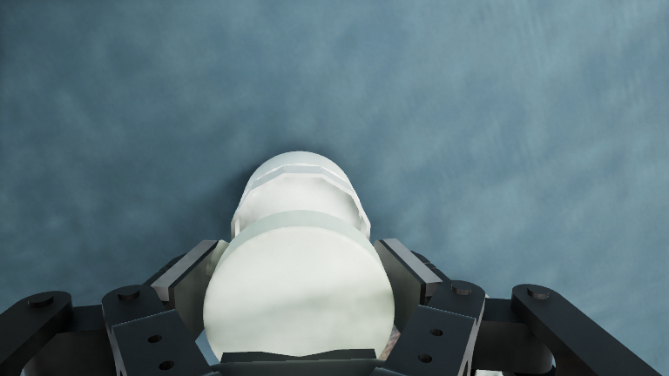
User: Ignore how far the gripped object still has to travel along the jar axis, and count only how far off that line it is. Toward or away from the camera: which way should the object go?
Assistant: Toward the camera
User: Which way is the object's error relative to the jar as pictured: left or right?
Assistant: Left
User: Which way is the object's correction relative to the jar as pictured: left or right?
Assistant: Right
